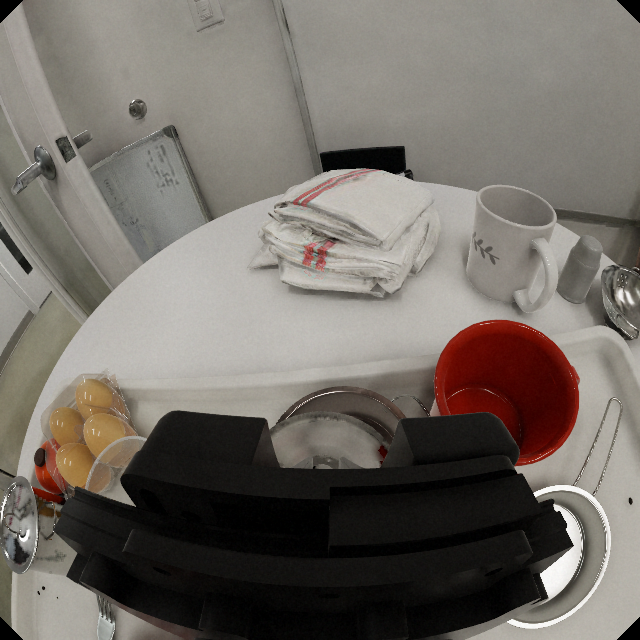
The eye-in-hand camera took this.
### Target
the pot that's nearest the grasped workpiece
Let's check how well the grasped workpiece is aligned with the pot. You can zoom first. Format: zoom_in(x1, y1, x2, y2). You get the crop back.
zoom_in(110, 290, 460, 640)
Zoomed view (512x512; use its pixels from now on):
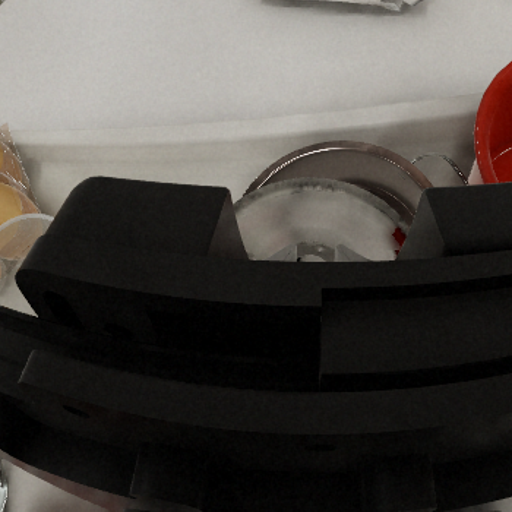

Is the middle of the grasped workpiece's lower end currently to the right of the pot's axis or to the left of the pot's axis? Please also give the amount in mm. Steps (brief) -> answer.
Lower end at (309, 282), pot at (334, 240)
Gap along the axis ≈ 15.2 mm
Pushed straight on, it lands at (316, 287)
Its miss has a component of 19.0 px to the left
Scale that way ≈ 2.35 px/mm
Offset = 19.0 / 2.35 = 8.1 mm
=> 8.1 mm left

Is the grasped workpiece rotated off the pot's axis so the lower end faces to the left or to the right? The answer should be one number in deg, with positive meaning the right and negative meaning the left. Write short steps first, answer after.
Lower end at (309, 282)
10 mm back along its center line: (309, 276)
If it were straight, that would be at (304, 278)
The difference has a component of 4.9 px to the right
At about 2.7 px/mm, that's 4.9 / 2.7 = 1.8 mm
Its rear end leans asin(1.8 / 10) = 10° that way, so its lower end points to the left
=> -10

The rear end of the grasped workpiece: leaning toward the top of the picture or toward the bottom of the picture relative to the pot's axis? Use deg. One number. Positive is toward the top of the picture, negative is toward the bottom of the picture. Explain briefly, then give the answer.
Lower end at (309, 282)
10 mm back along its center line: (309, 276)
If it were straight, that would be at (304, 278)
The difference has a component of 1.4 px toward the top of the picture
At about 2.59 px/mm, that's 1.4 / 2.59 = 0.5 mm
Its rear end leans asin(0.5 / 10) = 3° that way, so its lower end points toward the bottom of the picture
=> 3

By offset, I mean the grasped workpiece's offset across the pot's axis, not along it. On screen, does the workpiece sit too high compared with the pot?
No

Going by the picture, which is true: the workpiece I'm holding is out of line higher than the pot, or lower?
lower

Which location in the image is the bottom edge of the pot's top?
(337, 354)

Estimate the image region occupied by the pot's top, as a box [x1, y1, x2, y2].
[226, 140, 450, 353]

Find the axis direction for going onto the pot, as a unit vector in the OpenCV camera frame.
[0.19, 0.63, 0.75]

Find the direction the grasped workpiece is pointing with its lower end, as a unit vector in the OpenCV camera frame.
[0.01, 0.68, 0.73]
